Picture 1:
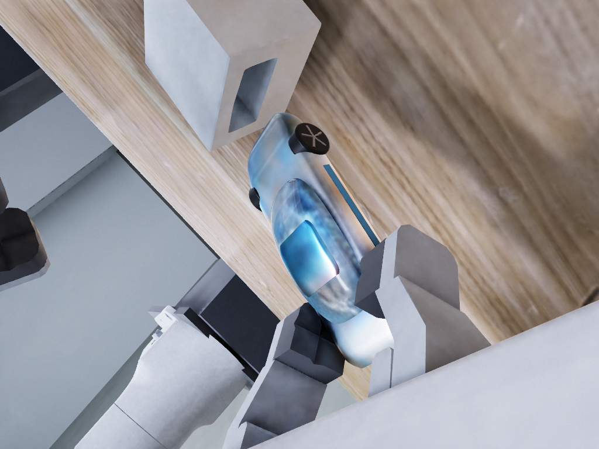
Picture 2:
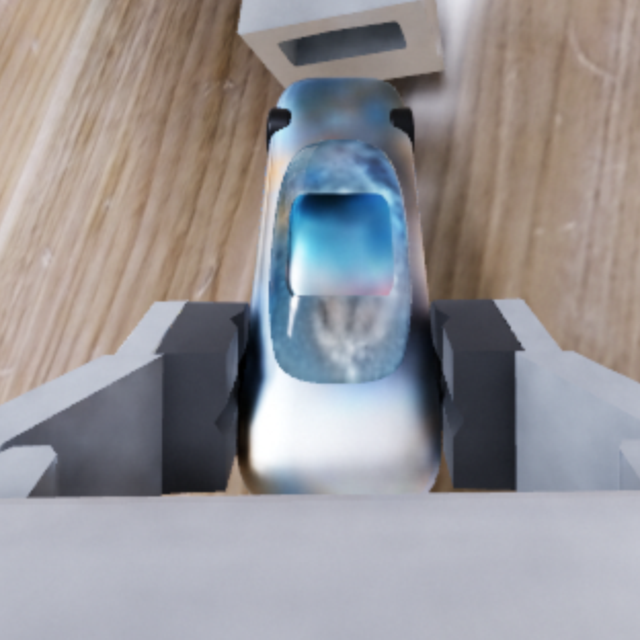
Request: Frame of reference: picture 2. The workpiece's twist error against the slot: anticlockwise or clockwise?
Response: The twist error is clockwise.
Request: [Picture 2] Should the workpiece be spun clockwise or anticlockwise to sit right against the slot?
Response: anticlockwise
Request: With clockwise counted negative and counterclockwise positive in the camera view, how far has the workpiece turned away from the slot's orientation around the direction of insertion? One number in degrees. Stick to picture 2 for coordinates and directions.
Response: -18°
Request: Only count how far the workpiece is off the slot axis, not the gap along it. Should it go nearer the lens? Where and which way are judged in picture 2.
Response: No
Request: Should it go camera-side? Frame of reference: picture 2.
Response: No.
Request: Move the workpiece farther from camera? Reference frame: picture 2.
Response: Yes
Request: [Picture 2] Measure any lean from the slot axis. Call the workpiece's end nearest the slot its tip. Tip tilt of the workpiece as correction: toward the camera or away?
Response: As correction, the tip should be tilted 9° toward the camera.
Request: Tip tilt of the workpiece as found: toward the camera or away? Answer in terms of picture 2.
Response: As found, the tip is tilted 9° away from the camera.
